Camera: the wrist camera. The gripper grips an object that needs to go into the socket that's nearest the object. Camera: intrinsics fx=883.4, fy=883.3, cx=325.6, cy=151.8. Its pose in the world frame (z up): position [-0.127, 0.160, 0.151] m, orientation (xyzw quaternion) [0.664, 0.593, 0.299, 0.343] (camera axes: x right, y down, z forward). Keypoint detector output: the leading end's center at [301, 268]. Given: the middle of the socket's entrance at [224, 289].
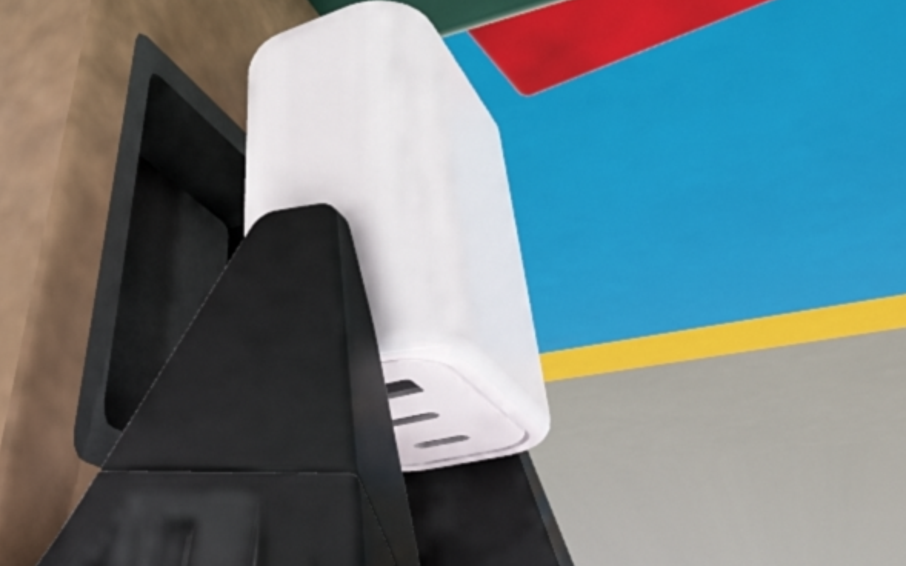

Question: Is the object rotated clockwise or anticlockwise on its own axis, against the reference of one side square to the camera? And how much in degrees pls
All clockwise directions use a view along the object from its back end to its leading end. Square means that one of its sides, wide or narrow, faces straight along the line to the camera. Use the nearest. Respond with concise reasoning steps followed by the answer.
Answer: Across its leading end, its midline runs from [299, 129] to [304, 442]
Square to the camera, that would run from [256, 103] to [349, 440]
So it's rolled about 31° clockwise
=> 31° clockwise
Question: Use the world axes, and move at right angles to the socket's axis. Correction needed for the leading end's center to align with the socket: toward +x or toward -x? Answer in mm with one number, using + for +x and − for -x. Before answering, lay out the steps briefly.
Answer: Move toward the bottom of the picture ≈ 0.4 mm, along [0.49, 0.19, 0.85]
Move away from the viewer ≈ 2.3 mm, along [0.80, 0.30, -0.53]
x: 0.4 × 0.49 + 2.3 × 0.8 = 2.0 mm
=> 2.0
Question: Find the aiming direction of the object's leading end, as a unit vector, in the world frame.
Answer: [0.37, -0.93, 0.03]
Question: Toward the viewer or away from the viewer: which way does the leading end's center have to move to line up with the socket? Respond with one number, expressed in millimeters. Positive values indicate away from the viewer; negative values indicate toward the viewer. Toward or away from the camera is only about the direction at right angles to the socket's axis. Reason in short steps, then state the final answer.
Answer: Leading end at [301, 268], socket at [224, 289]
Gap along the axis ≈ 15.2 mm
Pushed straight in, it lands at [216, 288]
Its miss has a component of 7.7 px toward the viewer
Scale that way ≈ 3.34 px/mm
Offset = 7.7 / 3.34 = 2.3 mm
=> 2.3
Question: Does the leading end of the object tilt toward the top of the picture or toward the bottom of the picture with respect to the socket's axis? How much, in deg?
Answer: 2° down
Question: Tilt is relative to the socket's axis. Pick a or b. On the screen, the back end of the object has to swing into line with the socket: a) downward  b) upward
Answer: a
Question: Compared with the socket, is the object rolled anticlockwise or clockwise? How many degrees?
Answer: 0°
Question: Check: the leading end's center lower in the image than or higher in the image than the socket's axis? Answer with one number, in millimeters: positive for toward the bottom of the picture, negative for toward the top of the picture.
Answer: -0.4
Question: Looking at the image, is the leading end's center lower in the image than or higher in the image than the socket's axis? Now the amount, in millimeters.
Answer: 0.4 mm higher
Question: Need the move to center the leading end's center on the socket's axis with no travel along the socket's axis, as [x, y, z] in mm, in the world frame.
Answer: [2.1, 0.8, -0.9]
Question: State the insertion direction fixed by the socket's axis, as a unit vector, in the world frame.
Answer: [0.35, -0.94, 0.00]
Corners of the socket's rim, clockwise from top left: [151, 67], [299, 208], [295, 505], [101, 422]
